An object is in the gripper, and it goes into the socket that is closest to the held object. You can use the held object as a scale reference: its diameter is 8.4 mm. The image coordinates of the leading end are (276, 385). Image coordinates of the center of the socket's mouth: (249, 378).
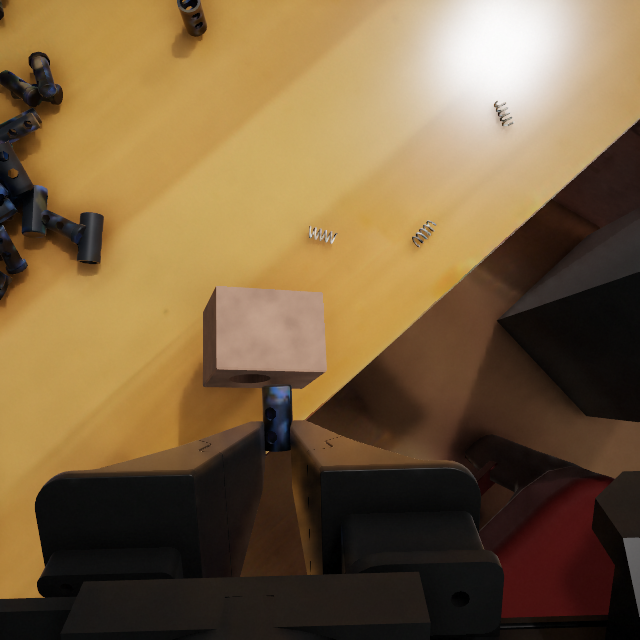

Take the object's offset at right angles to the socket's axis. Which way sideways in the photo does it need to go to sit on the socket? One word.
left
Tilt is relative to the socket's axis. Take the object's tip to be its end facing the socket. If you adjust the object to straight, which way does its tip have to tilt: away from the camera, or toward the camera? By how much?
Away from the camera, 17 degrees
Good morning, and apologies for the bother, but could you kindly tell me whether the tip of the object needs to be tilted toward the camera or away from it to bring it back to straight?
Away
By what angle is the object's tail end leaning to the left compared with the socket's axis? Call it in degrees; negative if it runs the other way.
0
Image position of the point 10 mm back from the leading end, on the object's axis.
(277, 420)
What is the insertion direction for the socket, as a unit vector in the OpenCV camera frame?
[-0.05, -0.96, 0.29]
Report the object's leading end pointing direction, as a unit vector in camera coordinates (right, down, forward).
[-0.03, -1.00, 0.00]
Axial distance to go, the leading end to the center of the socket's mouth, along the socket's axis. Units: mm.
2 mm
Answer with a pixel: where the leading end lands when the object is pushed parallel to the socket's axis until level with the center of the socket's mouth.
(276, 377)
